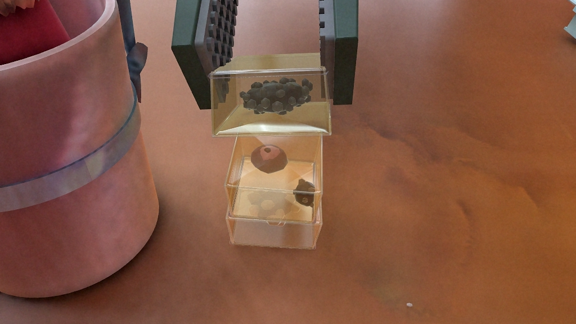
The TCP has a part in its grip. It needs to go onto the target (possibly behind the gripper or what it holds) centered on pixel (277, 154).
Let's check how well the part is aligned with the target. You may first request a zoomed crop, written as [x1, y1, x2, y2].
[100, 30, 350, 280]
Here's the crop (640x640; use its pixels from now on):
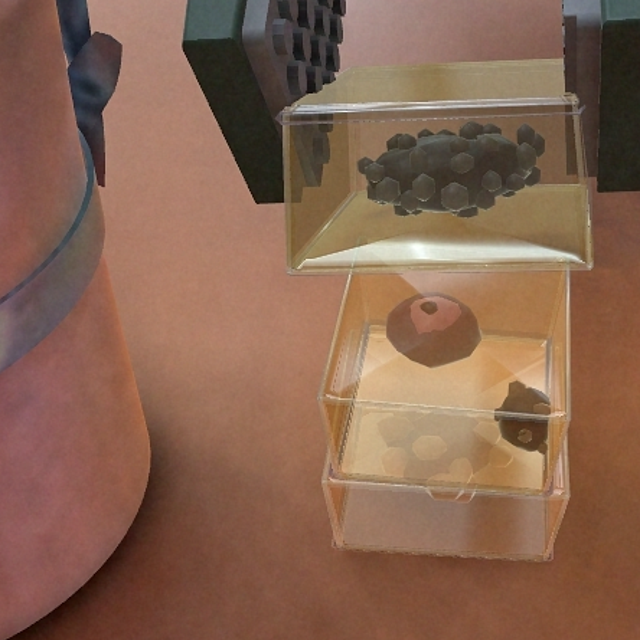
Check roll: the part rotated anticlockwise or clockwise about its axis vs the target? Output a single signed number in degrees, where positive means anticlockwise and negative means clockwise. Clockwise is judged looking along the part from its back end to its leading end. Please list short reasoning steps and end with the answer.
Across its leading end, its midline runs from [323, 231] to [592, 225]
Matched to the target, that would run from [322, 232] to [592, 224]
So it's rolled about 2° clockwise
=> -2
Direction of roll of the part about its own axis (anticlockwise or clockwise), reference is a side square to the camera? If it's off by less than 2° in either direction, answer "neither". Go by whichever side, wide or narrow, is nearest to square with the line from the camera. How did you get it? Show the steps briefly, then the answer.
Across its leading end, its midline runs from [323, 231] to [592, 225]
Square to the camera, that would run from [320, 236] to [591, 220]
So it's rolled about 8° clockwise
=> Clockwise
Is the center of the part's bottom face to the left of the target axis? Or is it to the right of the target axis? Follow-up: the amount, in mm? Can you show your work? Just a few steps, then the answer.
Leading end at [456, 228], target at [454, 320]
Gap along the axis ≈ 19.2 mm
Pushed straight on, it lands at [449, 356]
Its miss has a component of 3.1 px to the left
Scale that way ≈ 8.12 px/mm
Offset = 3.1 / 8.12 = 0.4 mm
=> Left, 0.4 mm
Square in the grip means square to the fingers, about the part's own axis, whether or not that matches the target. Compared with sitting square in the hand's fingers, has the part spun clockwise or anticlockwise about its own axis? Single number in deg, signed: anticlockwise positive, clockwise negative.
-1
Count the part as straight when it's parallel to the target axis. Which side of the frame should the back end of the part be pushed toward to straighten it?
Right
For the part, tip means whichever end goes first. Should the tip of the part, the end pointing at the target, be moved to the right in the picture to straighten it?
No
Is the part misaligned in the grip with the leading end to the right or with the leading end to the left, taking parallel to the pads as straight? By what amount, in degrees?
0°
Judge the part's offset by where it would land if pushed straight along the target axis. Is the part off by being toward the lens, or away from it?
Toward the lens, 6.8 mm.
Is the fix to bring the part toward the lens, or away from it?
Away from the lens, 6.8 mm.
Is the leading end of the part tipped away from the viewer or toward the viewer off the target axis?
Toward
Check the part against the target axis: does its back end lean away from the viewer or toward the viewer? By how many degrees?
Away, 21°
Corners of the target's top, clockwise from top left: [356, 234], [572, 252], [573, 422], [313, 400]
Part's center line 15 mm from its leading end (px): [447, 87]
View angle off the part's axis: 74°
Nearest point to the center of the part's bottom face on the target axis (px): [461, 193]
